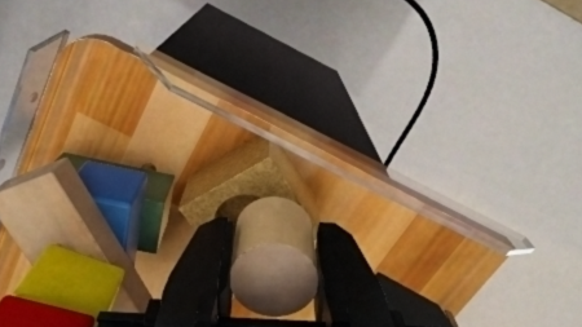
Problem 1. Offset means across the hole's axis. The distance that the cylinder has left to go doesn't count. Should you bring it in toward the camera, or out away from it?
Out away from it
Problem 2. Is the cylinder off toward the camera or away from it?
toward
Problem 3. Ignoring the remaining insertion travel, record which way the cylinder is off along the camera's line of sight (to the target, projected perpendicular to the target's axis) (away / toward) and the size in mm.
Toward, 17.4 mm
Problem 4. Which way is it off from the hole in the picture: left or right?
Right
